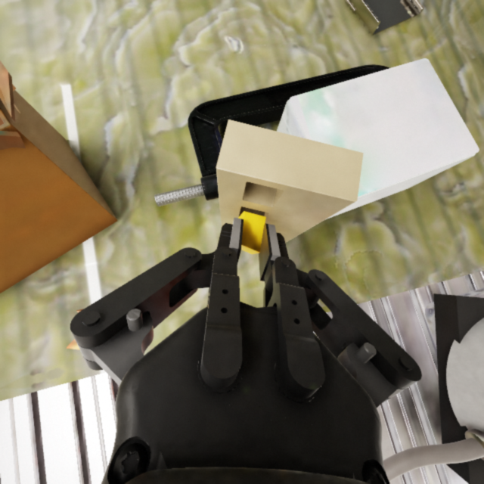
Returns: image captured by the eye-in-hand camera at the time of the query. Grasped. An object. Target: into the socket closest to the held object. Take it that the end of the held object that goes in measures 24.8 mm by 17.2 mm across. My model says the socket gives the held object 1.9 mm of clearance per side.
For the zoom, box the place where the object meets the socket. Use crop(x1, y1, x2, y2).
crop(200, 170, 300, 270)
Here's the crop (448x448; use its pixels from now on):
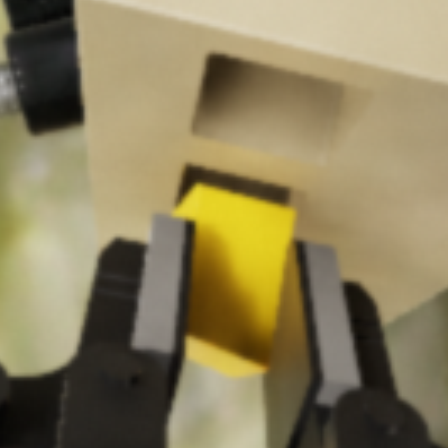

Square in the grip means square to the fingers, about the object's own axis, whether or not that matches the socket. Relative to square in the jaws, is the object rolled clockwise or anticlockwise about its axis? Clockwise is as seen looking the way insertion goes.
clockwise

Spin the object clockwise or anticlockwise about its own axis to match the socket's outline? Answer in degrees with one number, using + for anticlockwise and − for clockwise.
+8

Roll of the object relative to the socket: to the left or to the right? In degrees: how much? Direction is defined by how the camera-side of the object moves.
right, 8 degrees

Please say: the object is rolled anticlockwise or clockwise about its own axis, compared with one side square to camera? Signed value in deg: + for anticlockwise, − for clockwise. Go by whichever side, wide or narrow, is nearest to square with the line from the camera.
-11

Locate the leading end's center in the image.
(230, 212)

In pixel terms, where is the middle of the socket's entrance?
(236, 202)

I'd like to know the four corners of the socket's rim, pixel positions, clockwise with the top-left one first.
(184, 162), (310, 192), (280, 236), (173, 211)

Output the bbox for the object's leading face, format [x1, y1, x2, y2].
[171, 182, 298, 237]

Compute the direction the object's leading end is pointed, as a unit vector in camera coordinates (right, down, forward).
[0.20, -0.97, 0.14]

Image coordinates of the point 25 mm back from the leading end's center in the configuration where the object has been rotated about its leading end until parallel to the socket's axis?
(200, 352)

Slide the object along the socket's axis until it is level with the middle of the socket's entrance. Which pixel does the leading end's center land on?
(233, 199)
